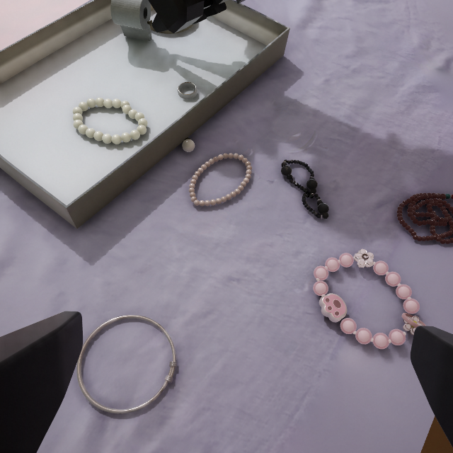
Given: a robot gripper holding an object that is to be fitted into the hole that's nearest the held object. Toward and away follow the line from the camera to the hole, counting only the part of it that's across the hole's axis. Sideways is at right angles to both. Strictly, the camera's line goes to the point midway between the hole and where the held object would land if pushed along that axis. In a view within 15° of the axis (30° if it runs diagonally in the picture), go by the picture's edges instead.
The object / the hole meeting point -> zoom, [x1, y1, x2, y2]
[90, 0, 190, 100]
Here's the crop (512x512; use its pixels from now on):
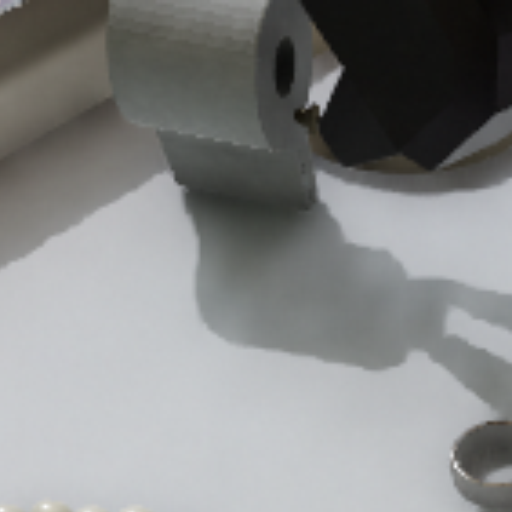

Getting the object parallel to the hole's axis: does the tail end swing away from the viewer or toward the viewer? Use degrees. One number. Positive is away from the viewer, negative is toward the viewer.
-3

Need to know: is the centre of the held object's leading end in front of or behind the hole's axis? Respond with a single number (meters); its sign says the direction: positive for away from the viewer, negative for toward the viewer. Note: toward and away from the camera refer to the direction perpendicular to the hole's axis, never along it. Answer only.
+0.0025

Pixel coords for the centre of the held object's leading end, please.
(294, 114)

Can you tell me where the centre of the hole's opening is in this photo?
(284, 67)

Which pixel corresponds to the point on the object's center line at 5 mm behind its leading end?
(315, 119)

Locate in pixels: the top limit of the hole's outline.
(287, 36)

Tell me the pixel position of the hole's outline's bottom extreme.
(282, 97)

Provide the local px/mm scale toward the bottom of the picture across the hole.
4.8

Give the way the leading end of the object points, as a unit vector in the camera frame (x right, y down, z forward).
[-0.97, -0.25, 0.05]

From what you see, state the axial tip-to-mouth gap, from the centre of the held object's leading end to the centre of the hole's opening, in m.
0.0023 m

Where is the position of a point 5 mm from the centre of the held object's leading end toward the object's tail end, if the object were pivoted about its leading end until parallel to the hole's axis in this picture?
(315, 118)

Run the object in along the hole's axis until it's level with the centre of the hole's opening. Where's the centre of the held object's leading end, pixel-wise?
(285, 112)

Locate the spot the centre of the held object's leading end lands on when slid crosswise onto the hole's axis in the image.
(294, 69)
